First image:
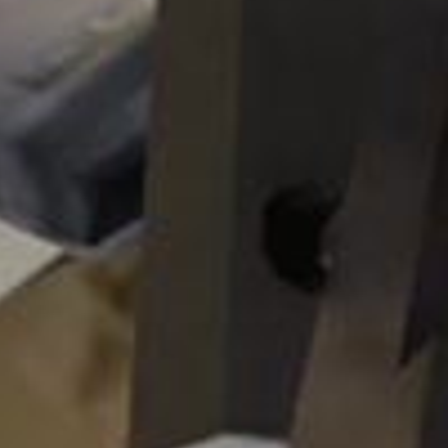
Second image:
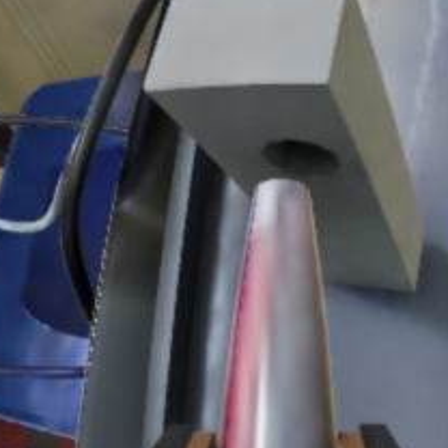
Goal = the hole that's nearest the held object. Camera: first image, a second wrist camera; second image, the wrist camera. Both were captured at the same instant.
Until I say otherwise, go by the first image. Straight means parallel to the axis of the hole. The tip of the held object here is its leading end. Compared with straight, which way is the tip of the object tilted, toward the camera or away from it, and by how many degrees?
Away from the camera, 9°
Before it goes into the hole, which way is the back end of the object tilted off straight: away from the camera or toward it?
The back end is tilted 9° toward the camera.
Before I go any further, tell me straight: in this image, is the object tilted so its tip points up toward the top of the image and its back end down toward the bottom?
No
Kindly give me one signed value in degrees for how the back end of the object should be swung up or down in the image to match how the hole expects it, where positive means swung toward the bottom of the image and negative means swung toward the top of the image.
+5°
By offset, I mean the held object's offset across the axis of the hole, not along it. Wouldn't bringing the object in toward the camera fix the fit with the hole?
No
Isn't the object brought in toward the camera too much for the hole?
Yes
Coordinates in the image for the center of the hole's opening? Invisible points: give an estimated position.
[311, 235]
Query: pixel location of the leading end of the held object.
[354, 250]
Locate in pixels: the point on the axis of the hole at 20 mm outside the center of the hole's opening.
[428, 186]
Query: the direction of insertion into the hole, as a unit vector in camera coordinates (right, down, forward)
[-0.69, 0.32, 0.65]
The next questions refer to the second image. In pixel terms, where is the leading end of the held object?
[281, 190]
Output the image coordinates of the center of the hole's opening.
[300, 158]
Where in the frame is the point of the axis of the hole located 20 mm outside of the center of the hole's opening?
[276, 281]
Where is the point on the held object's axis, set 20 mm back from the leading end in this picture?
[279, 324]
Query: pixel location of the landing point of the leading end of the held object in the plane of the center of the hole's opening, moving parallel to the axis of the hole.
[290, 149]
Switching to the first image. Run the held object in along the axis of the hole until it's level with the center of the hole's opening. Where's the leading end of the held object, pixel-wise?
[315, 266]
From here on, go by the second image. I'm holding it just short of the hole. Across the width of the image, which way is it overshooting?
To the left.
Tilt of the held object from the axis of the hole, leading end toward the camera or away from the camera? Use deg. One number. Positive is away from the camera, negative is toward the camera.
3
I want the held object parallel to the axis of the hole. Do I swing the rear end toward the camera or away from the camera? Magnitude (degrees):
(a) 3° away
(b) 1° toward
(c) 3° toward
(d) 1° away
a
